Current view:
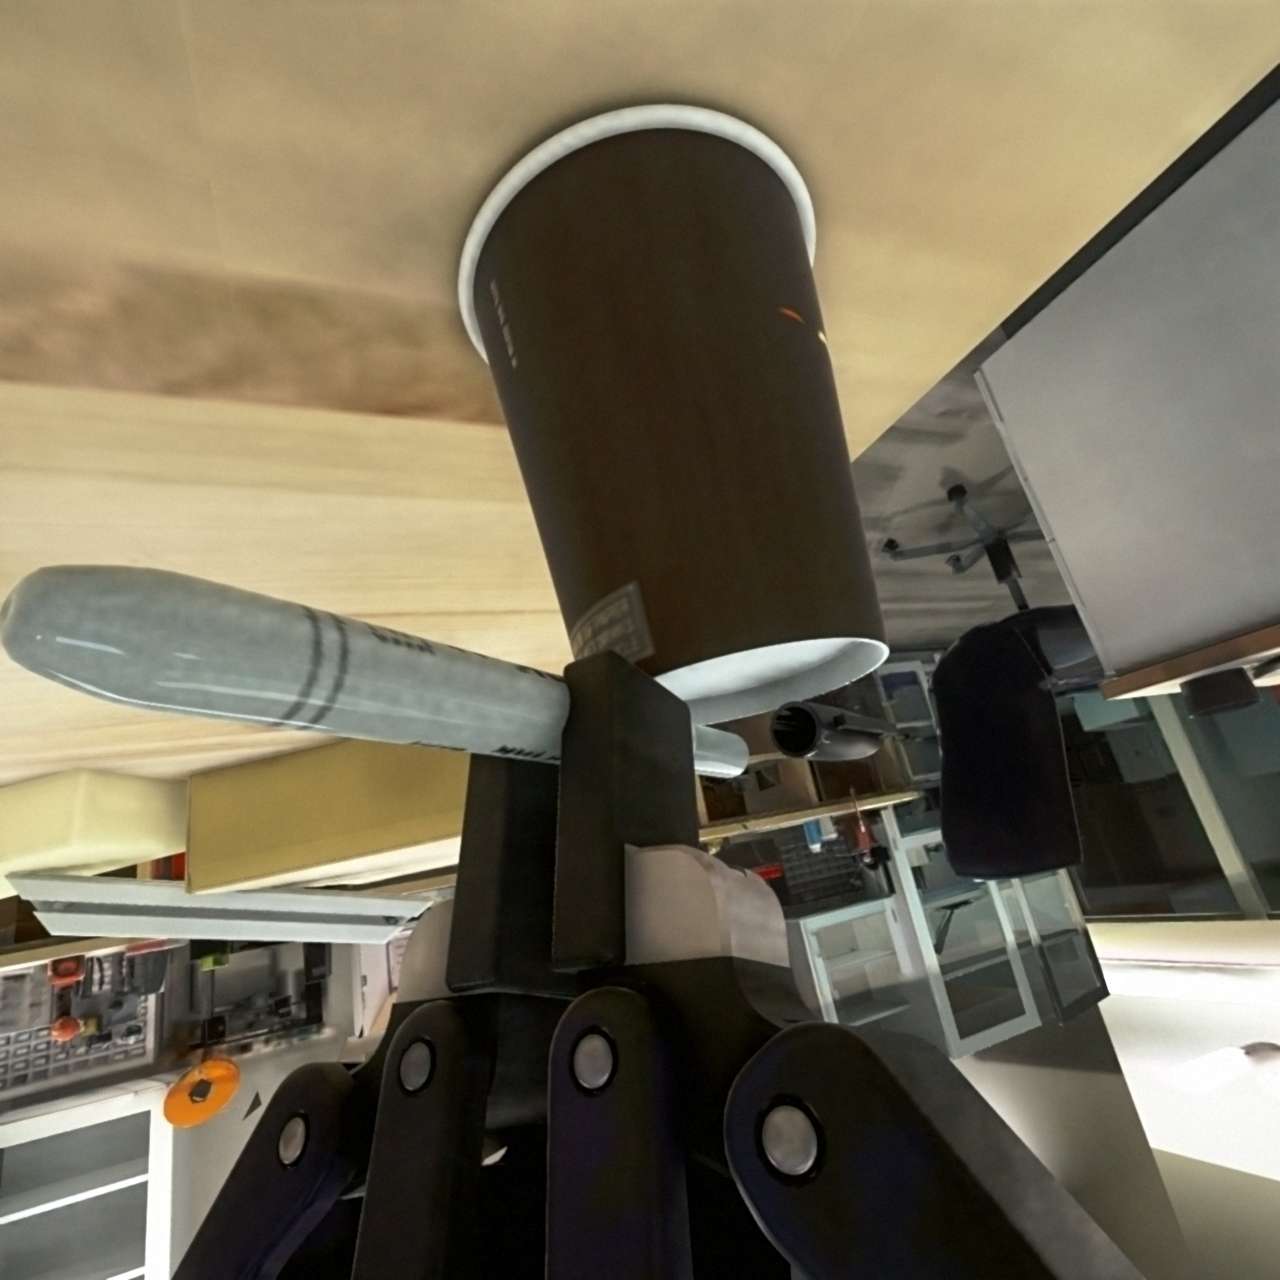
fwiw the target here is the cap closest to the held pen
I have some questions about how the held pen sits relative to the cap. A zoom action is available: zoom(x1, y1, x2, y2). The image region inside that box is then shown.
zoom(660, 620, 870, 830)
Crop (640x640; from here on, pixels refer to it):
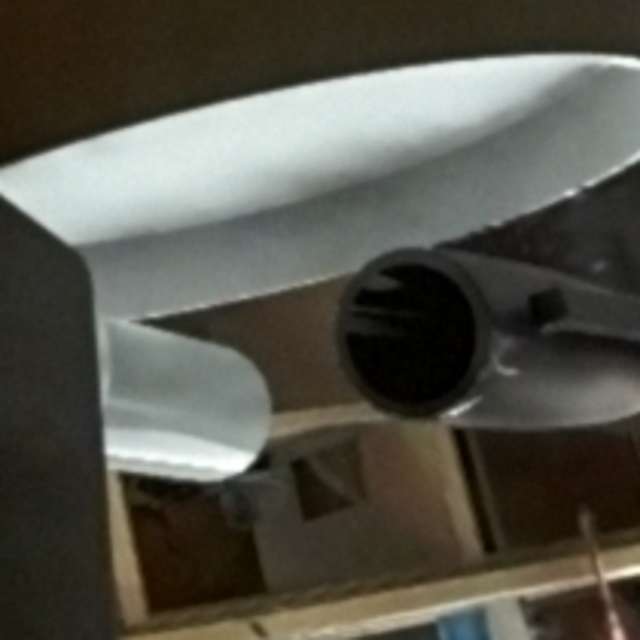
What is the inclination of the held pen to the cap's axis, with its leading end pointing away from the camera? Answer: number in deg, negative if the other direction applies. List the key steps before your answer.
If it were straight, the held pen would be seen about 31° from end-on
It's seen about 25° from end-on
Its rear end leans 31 - 25 = 6° towards the camera, so its leading end points away from the camera
=> 6
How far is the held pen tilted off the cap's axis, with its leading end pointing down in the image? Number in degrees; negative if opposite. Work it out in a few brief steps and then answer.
Leading end at (208, 412)
10 mm back along its center line: (142, 399)
If it were straight, that would be at (127, 408)
The difference has a component of 10.7 px up in the image
At about 16.16 px/mm, that's 10.7 / 16.16 = 0.7 mm
Its rear end leans asin(0.7 / 10) = 4° that way, so its leading end points down in the image
=> 4
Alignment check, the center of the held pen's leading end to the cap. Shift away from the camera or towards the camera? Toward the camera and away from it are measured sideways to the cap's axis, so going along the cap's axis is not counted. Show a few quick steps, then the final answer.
Leading end at (208, 412), cap at (409, 333)
Gap along the axis ≈ 20.7 mm
Pushed straight in, it lands at (351, 419)
Its miss has a component of 53.5 px away from the camera
Scale that way ≈ 12.48 px/mm
Offset = 53.5 / 12.48 = 4.3 mm
=> Towards
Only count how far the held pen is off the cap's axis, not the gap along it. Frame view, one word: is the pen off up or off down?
down
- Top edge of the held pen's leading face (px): (215, 344)
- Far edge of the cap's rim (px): (345, 328)
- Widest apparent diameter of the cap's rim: 142 px
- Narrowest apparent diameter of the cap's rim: 129 px
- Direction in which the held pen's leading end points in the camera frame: [0.52, 0.22, 0.82]
